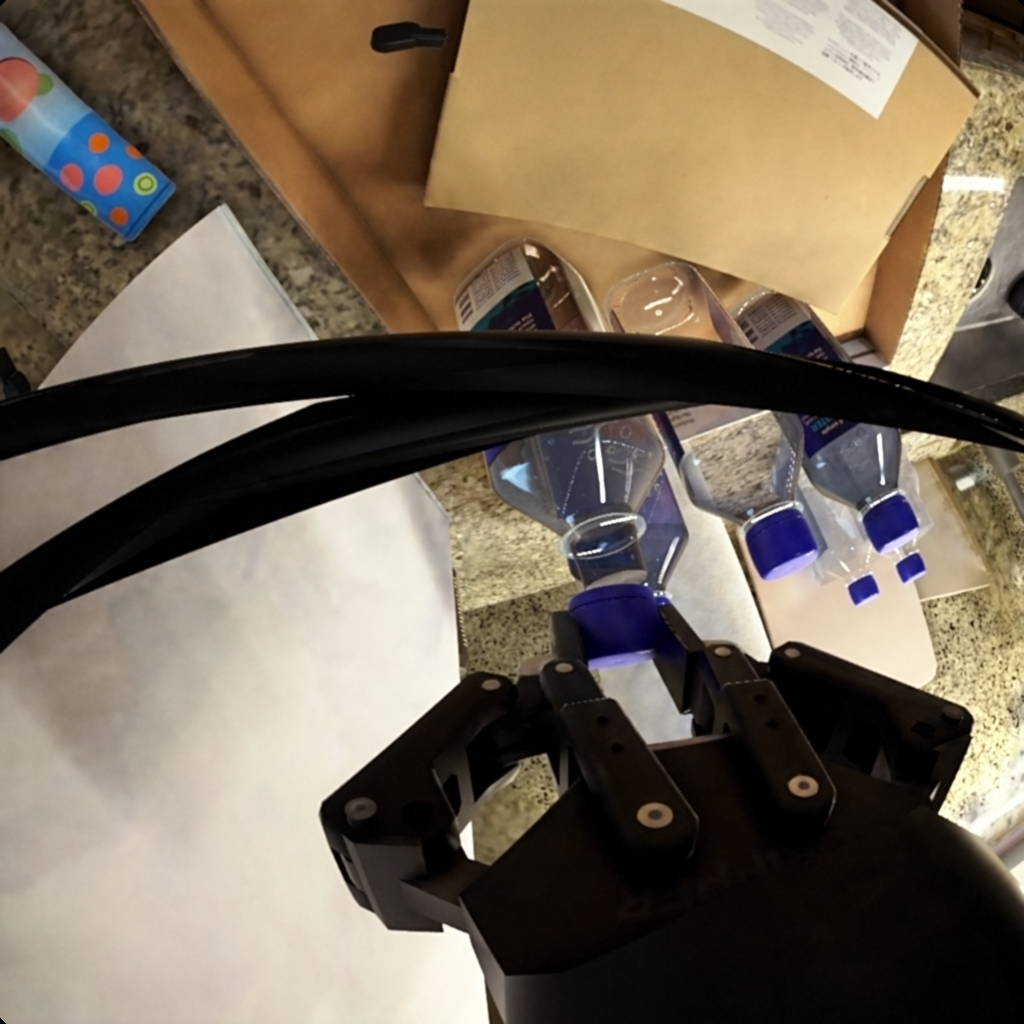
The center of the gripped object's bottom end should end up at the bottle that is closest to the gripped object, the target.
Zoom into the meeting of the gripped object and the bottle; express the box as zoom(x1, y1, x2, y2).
zoom(520, 540, 700, 720)
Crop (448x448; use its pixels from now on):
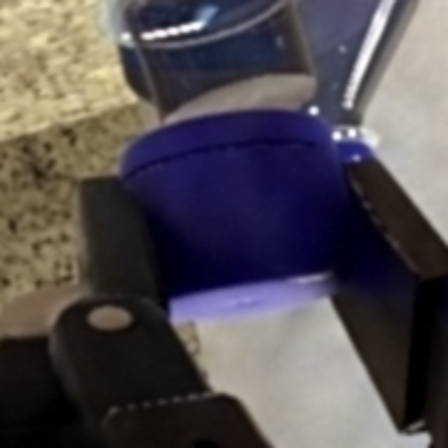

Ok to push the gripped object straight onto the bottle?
No. Tilt the gripped object's rear end 8° right, pivoting on its leading end. Move the gripped object 3.4 mm right and 6.2 mm away from the camera. Then push it straight on.
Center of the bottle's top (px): [240, 109]
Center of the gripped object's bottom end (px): [224, 143]
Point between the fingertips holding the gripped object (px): [227, 231]
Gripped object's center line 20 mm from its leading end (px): [242, 288]
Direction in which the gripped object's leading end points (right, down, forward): [-0.06, -0.88, 0.46]
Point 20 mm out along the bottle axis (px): [278, 242]
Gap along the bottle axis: 6.0 mm
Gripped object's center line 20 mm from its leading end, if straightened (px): [263, 284]
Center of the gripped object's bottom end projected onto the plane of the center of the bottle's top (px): [212, 103]
